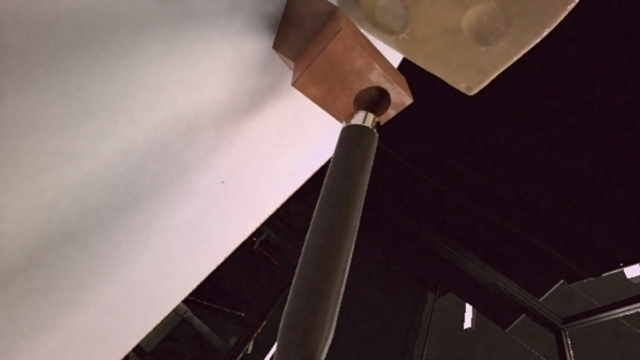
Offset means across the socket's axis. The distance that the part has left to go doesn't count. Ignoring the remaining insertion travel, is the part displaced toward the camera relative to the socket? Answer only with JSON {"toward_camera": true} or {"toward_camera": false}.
{"toward_camera": true}

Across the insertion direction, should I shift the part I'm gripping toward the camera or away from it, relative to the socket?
I should shift it away from the camera.

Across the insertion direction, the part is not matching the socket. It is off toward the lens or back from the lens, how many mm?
Toward the lens, 2.7 mm.

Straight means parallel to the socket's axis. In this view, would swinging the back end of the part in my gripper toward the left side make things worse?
Yes

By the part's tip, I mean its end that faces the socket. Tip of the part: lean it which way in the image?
Left

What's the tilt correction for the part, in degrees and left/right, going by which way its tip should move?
18° left

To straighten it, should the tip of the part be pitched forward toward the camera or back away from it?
The tip should be pitched back away from the camera.

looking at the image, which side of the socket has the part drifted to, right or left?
left

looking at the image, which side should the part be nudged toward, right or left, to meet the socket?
right

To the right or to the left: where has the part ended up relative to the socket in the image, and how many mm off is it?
To the left, 6.0 mm
